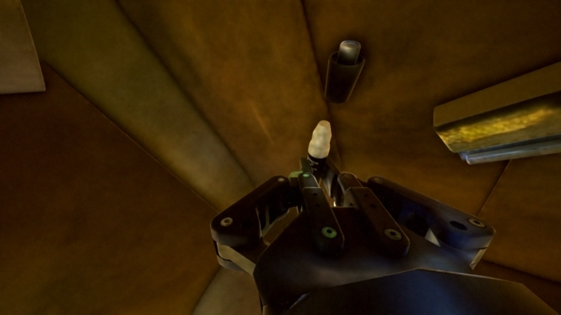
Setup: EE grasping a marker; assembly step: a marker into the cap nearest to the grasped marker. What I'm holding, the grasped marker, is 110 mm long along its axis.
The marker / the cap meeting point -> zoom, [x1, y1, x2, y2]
[250, 70, 360, 180]
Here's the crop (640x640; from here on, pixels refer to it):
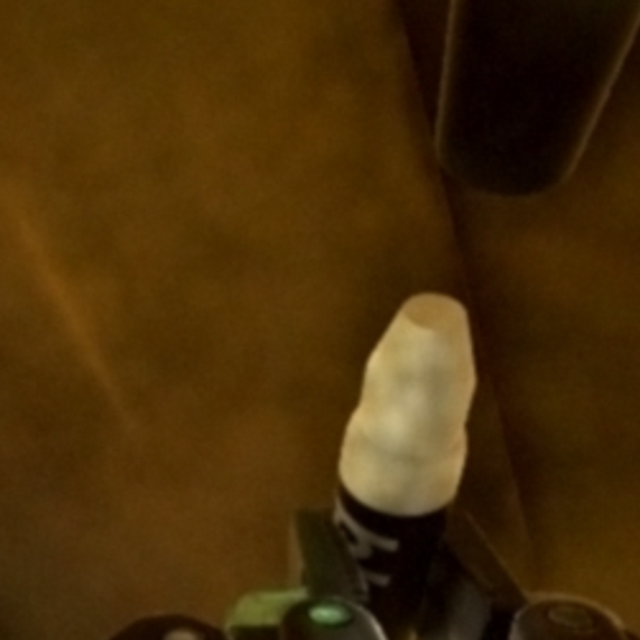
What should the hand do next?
Swing the marker's tail end 6 degrees to the far side, pivoting on its leading end. Move the marker 3.1 mm right and 3.1 mm to the far side. Then push it straight in.
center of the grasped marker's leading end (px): (434, 312)
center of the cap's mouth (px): (504, 153)
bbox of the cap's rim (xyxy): [437, 116, 571, 193]
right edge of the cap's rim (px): (571, 165)
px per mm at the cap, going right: 9.2
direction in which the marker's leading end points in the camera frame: [0.01, -0.69, -0.72]
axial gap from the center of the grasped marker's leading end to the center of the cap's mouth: 21.4 mm
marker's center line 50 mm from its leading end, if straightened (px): (377, 540)
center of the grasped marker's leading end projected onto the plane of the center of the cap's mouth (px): (471, 164)
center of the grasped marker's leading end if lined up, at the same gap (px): (463, 301)
